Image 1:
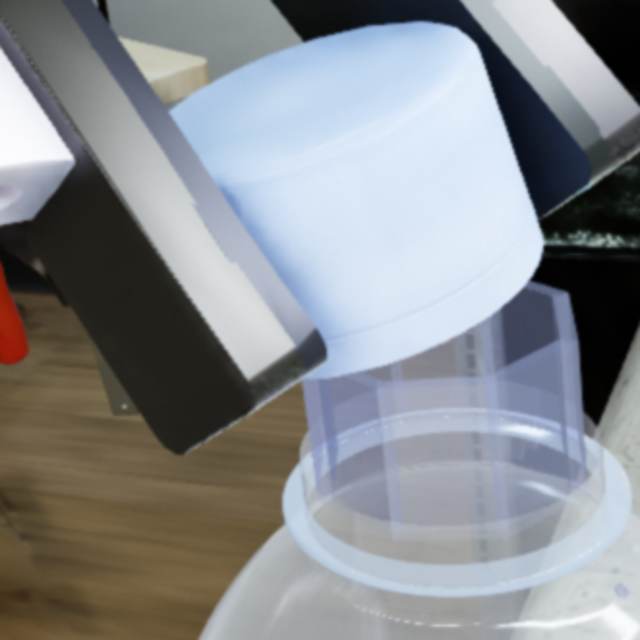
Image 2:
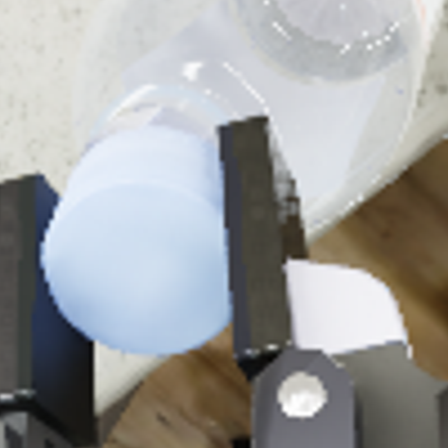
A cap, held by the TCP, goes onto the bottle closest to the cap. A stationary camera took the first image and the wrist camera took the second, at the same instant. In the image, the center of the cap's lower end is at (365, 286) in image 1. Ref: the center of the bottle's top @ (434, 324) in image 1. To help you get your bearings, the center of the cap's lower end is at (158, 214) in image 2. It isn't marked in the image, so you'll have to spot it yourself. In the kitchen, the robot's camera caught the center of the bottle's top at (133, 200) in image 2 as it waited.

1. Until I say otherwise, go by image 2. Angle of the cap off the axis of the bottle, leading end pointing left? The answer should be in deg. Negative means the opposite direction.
11.6

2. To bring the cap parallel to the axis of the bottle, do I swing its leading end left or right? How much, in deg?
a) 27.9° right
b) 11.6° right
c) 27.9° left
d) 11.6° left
b

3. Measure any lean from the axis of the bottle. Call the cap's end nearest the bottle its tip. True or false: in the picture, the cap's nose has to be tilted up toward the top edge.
False

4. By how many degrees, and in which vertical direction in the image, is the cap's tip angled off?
2.8° up
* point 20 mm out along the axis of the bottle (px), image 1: (412, 111)
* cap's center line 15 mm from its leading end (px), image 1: (309, 132)
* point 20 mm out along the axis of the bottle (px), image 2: (88, 250)
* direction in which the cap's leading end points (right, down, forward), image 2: [0.16, -0.42, 0.90]
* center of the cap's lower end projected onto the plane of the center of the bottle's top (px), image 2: (169, 201)
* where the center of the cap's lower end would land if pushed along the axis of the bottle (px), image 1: (372, 344)
